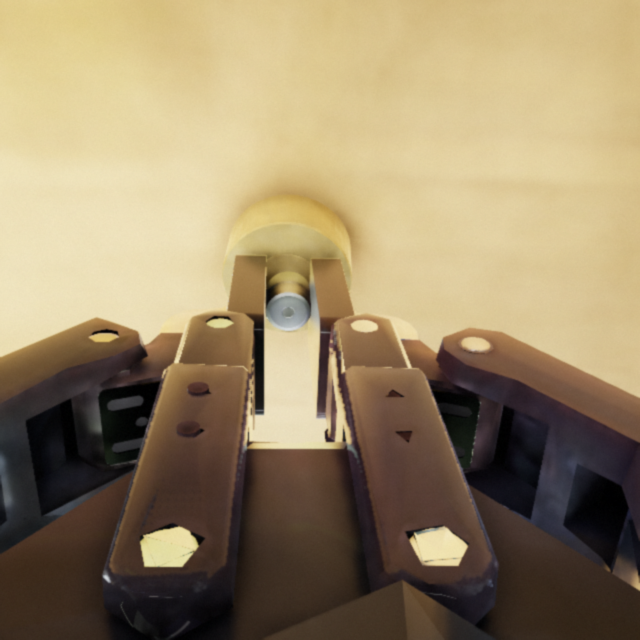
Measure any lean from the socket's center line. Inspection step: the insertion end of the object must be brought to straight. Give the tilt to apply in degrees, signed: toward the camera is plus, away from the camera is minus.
5°
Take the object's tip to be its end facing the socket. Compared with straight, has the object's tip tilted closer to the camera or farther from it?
Farther from the camera.
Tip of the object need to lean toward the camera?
Yes
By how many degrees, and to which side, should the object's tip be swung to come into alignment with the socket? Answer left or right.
2 degrees, right
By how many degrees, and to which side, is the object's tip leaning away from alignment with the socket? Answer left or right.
2 degrees, left
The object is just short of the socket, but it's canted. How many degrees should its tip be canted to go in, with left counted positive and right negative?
-2°
